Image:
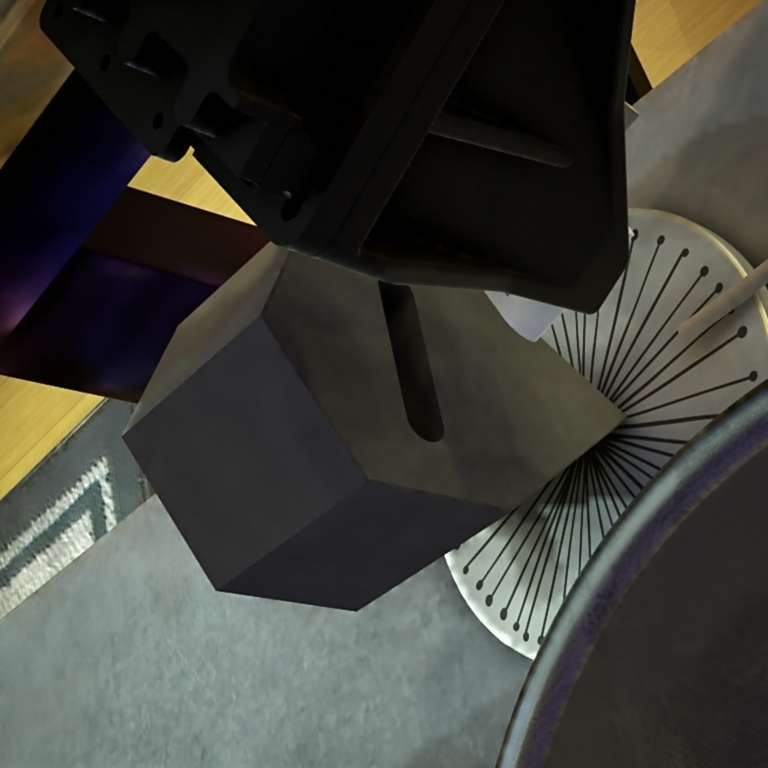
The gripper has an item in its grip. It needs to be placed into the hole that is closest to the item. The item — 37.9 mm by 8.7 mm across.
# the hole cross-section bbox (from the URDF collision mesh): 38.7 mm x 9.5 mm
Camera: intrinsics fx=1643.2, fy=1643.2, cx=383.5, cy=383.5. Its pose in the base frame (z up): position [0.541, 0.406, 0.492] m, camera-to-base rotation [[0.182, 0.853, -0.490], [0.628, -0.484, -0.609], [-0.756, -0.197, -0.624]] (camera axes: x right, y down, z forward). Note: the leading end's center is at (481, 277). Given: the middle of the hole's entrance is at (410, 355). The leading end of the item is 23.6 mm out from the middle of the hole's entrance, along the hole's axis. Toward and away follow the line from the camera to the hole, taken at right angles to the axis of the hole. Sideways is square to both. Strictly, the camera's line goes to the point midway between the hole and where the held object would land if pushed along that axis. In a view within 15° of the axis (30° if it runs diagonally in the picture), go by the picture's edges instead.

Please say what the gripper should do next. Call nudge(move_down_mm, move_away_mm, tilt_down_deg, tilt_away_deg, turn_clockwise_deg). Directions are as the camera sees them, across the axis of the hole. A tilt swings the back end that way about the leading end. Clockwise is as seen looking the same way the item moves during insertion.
nudge(3.4, -0.5, 10, -19, 0)
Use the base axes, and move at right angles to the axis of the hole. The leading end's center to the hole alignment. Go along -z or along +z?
-z
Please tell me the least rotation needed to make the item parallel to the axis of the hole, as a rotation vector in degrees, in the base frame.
[9, 0, -20]
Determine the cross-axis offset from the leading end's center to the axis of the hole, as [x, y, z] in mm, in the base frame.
[2.9, 0.0, -1.7]
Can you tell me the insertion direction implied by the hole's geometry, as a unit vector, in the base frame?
[0.00, -1.00, 0.00]
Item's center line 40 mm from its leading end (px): (628, 113)
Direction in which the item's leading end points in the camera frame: [-0.63, 0.71, 0.31]
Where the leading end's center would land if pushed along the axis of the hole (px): (401, 340)
